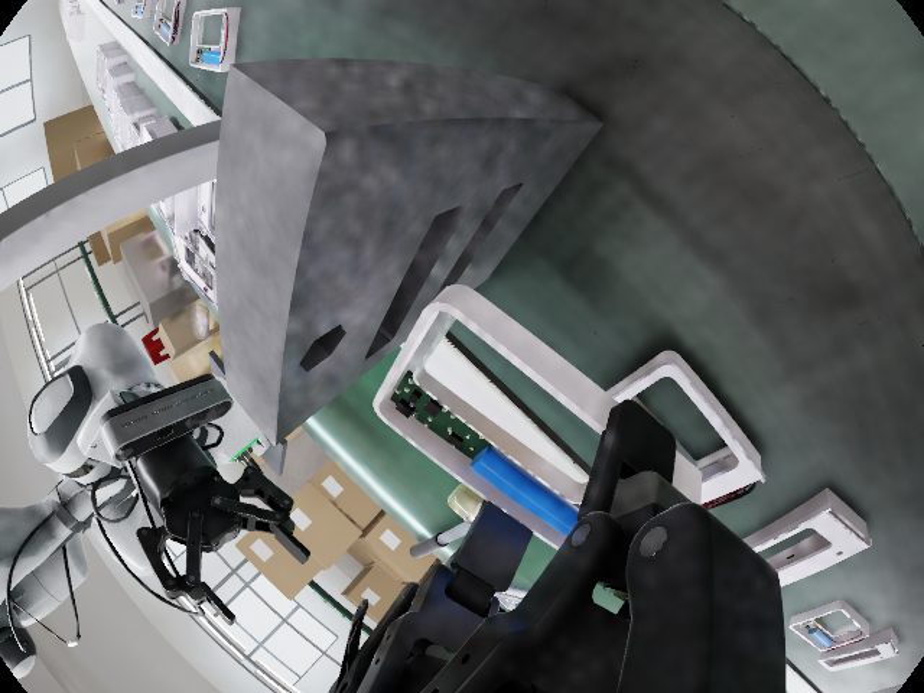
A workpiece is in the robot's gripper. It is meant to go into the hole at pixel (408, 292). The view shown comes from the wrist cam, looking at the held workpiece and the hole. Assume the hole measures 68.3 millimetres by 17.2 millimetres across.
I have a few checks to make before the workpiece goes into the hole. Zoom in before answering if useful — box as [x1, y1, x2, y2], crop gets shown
[220, 110, 750, 640]
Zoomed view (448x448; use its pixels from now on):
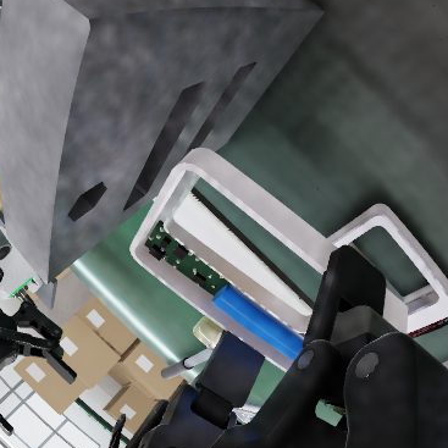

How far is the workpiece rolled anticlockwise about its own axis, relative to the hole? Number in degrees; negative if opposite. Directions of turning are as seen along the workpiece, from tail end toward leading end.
-2

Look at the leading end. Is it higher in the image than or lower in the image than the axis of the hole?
lower

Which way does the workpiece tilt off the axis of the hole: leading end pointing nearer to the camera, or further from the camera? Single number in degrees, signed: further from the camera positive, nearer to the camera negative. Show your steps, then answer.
Leading end at (155, 204)
50 mm back along its center line: (264, 285)
If it were straight, that would be at (256, 299)
The difference has a component of 2.2 px further from the camera
At about 0.67 px/mm, that's 2.2 / 0.67 = 3.3 mm
Its tail end leans asin(3.3 / 50) = 4° that way, so its leading end points nearer to the camera
=> -4
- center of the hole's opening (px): (160, 154)
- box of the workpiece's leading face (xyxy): [127, 144, 194, 250]
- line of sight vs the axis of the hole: 75 deg
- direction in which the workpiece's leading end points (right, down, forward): [-0.80, -0.60, 0.00]
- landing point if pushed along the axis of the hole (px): (133, 182)
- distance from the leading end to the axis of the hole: 14.4 mm
